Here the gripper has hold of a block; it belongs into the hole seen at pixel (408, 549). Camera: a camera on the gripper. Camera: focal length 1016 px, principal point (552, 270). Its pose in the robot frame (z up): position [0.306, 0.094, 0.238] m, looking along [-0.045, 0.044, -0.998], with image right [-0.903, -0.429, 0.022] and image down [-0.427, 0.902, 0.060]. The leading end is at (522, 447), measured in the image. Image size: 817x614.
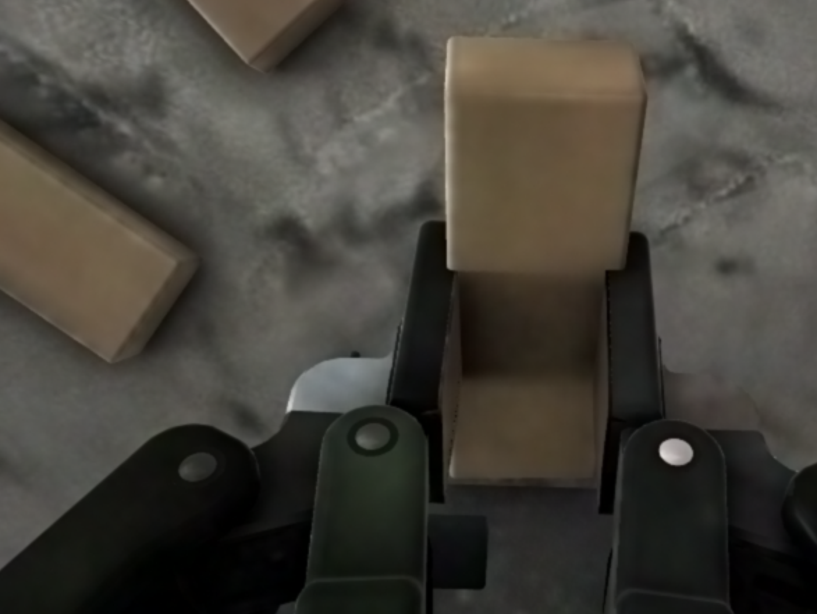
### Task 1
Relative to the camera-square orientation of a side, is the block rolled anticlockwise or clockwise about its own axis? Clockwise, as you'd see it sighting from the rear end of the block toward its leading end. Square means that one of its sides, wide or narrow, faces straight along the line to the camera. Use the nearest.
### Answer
Anticlockwise
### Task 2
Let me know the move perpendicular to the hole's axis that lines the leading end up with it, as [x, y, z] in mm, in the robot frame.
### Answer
[13.3, 15.1, 14.7]
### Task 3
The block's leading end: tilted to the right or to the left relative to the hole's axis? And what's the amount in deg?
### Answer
0 degrees
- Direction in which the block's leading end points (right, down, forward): [-0.06, 0.76, 0.65]
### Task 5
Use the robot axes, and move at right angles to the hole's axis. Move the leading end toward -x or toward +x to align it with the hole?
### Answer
+x
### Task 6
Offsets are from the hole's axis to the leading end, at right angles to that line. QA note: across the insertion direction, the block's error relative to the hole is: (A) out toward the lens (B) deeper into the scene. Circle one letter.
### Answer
B
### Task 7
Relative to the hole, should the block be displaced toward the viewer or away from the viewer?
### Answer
Toward the viewer
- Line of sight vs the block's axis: 40 degrees
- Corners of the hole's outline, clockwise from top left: (336, 511), (489, 515), (485, 589), (320, 585)
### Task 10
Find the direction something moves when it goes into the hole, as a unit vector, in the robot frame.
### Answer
[-0.33, 0.79, -0.52]
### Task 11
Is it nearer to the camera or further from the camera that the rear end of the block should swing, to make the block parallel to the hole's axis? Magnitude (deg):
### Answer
Further, 6 degrees
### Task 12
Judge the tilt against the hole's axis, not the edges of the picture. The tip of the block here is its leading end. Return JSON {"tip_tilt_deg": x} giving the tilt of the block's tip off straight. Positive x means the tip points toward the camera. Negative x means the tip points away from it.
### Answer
{"tip_tilt_deg": -6}
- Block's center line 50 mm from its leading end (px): (535, 220)
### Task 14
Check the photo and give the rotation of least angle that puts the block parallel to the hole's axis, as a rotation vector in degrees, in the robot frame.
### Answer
[5, 2, 0]
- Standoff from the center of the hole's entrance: 7.6 mm
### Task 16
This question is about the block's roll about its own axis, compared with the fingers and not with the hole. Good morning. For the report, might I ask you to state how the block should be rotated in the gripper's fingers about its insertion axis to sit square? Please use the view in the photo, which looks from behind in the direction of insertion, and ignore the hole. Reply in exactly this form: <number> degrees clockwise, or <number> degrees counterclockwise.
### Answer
4 degrees clockwise
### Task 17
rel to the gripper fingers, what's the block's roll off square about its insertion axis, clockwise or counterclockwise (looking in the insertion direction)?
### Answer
counterclockwise
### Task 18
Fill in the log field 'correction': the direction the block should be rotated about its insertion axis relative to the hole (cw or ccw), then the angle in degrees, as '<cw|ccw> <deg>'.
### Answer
cw 3
